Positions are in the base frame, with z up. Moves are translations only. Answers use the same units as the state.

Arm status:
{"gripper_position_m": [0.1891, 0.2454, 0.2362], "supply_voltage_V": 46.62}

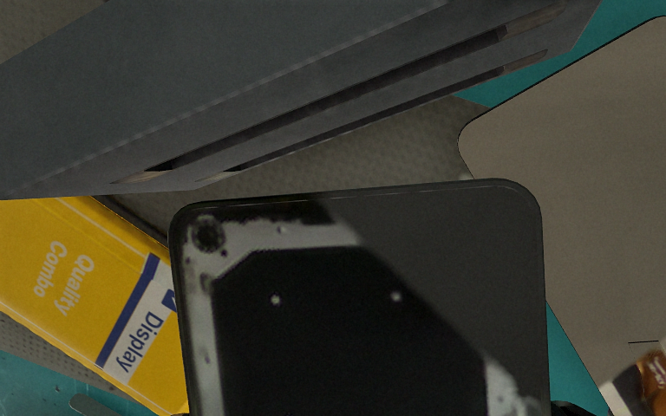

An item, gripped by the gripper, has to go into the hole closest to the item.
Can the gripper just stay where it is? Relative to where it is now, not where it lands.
[0.0000, 0.0000, 0.0000]
